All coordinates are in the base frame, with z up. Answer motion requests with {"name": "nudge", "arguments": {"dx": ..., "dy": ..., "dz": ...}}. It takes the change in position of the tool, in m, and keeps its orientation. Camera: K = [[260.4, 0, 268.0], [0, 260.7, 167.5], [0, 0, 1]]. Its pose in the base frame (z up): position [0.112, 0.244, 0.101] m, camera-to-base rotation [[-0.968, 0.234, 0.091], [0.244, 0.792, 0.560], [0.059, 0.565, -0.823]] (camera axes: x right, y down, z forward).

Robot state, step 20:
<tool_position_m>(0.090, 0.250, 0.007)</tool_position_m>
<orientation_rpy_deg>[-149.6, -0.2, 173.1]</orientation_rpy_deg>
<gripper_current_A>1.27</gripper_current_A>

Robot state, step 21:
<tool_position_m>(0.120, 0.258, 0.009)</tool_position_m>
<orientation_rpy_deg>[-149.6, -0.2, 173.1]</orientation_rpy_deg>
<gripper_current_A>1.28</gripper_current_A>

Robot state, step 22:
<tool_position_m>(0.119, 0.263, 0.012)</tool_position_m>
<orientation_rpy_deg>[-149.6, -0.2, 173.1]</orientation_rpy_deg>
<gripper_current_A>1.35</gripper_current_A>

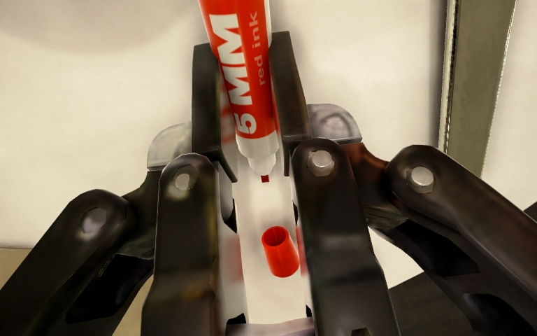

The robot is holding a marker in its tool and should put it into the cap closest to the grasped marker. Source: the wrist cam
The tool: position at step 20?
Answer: (0.090, 0.250, 0.007)
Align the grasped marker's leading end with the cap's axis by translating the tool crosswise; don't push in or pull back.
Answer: {"name": "nudge", "arguments": {"dx": 0.004, "dy": 0.000, "dz": 0.002}}
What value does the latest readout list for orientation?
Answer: [-149.6, -0.2, 173.1]
